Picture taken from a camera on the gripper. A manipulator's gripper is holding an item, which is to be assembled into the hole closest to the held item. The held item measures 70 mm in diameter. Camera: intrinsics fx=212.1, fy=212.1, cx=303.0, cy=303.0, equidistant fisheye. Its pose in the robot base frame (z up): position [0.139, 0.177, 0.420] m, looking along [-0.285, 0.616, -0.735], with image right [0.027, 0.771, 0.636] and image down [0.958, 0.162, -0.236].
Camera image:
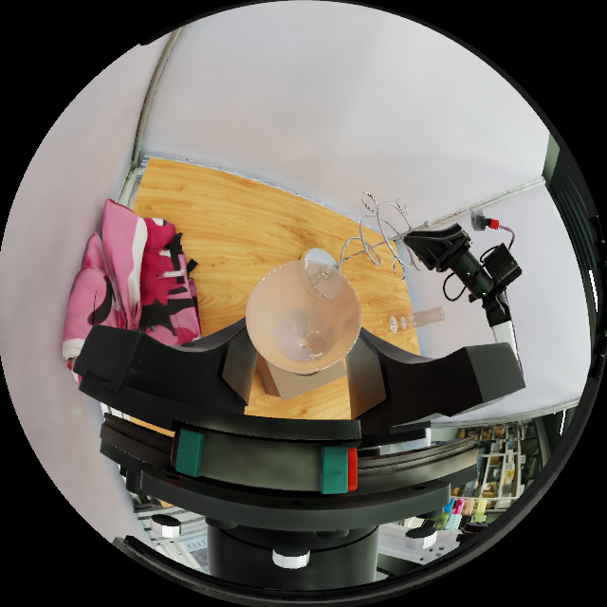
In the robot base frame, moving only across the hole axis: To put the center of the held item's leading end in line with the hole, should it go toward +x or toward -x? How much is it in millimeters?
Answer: 3.1 mm +x

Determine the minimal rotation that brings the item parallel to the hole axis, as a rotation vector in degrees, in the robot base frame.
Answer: [0, 0, 0]

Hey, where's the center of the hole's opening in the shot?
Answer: (305, 353)

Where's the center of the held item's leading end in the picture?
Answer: (303, 349)

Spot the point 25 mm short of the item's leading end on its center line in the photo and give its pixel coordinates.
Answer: (303, 348)

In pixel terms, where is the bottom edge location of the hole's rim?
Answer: (305, 376)

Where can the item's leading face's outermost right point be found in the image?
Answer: (328, 349)

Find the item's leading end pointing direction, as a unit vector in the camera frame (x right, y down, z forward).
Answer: [0.00, 0.30, 0.96]

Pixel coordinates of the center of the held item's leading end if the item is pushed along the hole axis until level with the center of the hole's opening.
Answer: (303, 351)

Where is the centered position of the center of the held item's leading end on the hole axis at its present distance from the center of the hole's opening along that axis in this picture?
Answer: (305, 352)
